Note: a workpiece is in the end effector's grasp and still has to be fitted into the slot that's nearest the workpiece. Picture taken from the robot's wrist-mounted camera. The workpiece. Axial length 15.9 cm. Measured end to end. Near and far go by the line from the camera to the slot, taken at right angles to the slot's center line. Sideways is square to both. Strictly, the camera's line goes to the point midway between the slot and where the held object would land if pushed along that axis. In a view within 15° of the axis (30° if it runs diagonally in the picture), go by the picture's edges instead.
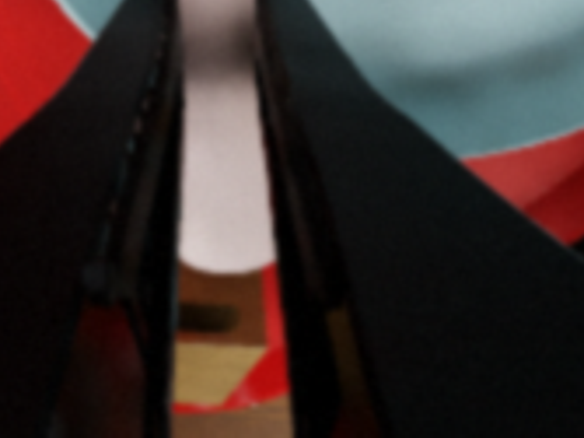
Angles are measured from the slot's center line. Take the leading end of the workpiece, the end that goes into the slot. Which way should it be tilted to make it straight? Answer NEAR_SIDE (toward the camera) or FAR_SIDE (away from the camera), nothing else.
NEAR_SIDE

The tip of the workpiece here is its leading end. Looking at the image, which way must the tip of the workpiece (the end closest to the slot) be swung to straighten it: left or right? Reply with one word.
left

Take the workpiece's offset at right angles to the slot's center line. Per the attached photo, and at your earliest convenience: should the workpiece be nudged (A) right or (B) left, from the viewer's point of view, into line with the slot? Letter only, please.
B

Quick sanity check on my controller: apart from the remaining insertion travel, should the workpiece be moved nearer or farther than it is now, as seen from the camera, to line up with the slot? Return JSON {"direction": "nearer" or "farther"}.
{"direction": "nearer"}

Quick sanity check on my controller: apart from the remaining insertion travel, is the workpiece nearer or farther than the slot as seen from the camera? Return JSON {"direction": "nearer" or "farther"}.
{"direction": "farther"}

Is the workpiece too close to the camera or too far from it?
Too far
